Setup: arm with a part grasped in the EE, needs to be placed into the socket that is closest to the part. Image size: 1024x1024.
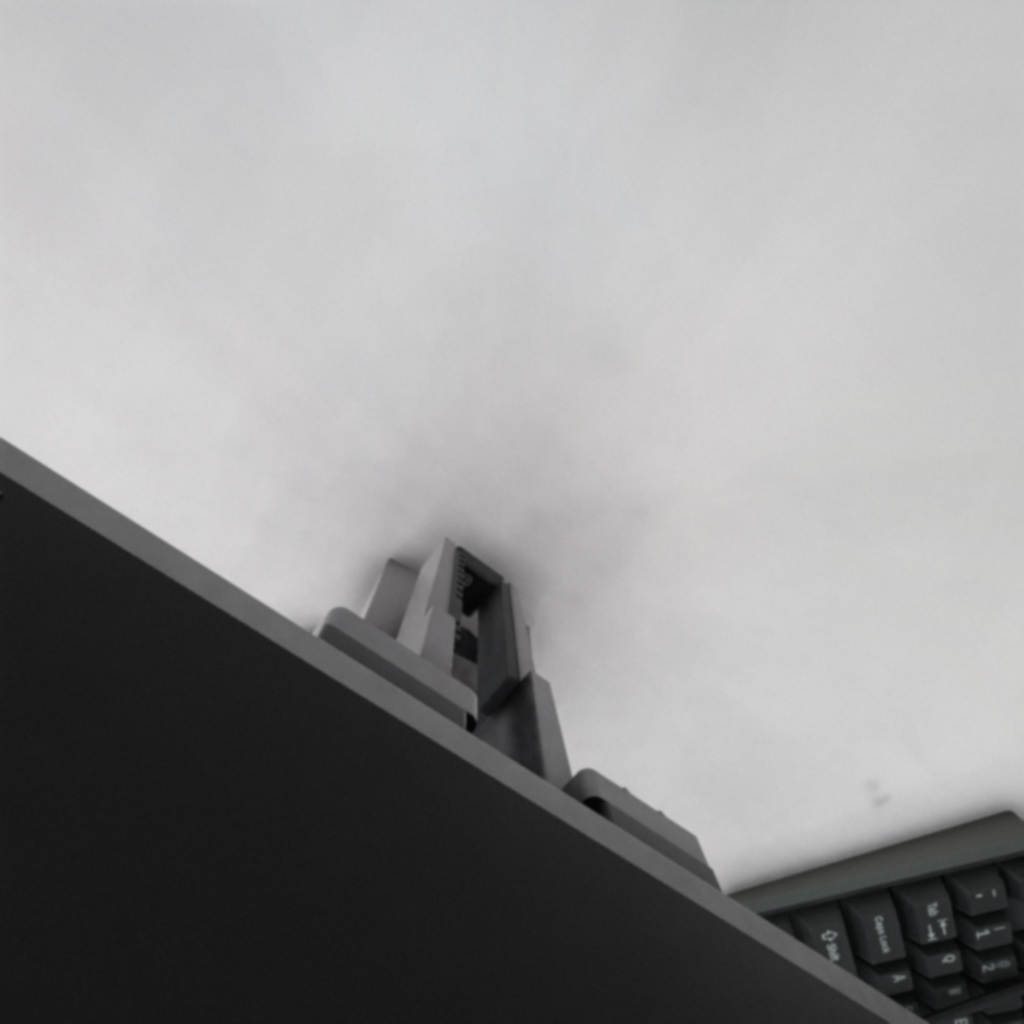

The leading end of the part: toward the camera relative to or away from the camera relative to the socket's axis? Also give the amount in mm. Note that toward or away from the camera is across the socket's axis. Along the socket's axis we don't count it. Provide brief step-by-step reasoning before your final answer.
Leading end at [445, 605], socket at [458, 639]
Gap along the axis ≈ 3.3 mm
Pushed straight in, it lands at [441, 613]
Its miss has a component of 13.2 px away from the camera
Scale that way ≈ 1.5 px/mm
Offset = 13.2 / 1.5 = 8.8 mm
Answer: away, 8.8 mm
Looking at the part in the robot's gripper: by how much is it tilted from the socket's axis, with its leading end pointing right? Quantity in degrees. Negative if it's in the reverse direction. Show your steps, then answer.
Leading end at [445, 605]
10 mm back along its center line: [465, 583]
If it were straight, that would be at [461, 579]
The difference has a component of 5.3 px right
At about 3.24 px/mm, that's 5.3 / 3.24 = 1.6 mm
Its tail end leans asin(1.6 / 10) = 9° that way, so its leading end points left
Answer: -9
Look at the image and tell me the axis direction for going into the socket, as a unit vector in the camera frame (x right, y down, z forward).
[-0.50, 0.83, 0.26]
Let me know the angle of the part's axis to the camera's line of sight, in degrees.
63°
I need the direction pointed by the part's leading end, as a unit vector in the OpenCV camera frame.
[-0.63, 0.73, 0.28]
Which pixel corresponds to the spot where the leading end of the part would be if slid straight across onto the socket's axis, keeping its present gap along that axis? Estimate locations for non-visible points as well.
[463, 630]
